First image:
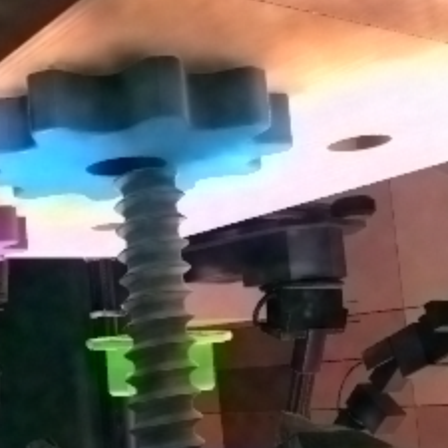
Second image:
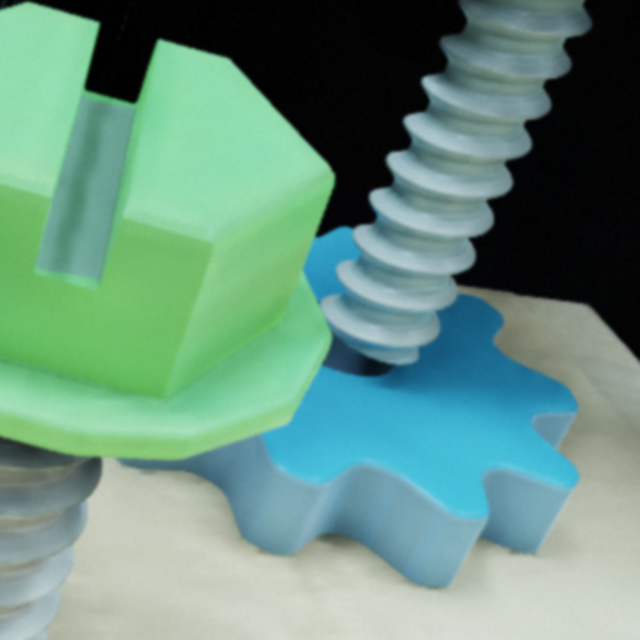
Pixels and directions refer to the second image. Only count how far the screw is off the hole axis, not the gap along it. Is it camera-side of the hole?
Yes.
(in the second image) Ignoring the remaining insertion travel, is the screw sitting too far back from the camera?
No.
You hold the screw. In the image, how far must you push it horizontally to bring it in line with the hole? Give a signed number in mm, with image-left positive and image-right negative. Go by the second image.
+2.8 mm
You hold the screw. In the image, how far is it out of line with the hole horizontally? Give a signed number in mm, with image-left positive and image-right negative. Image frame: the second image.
-2.8 mm
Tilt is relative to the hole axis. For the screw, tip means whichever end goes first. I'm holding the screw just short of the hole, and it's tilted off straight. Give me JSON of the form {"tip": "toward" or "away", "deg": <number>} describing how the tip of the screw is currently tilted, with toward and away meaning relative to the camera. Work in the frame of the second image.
{"tip": "toward", "deg": 4}
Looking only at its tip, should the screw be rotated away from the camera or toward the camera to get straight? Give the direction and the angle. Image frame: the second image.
Away from the camera, 4°
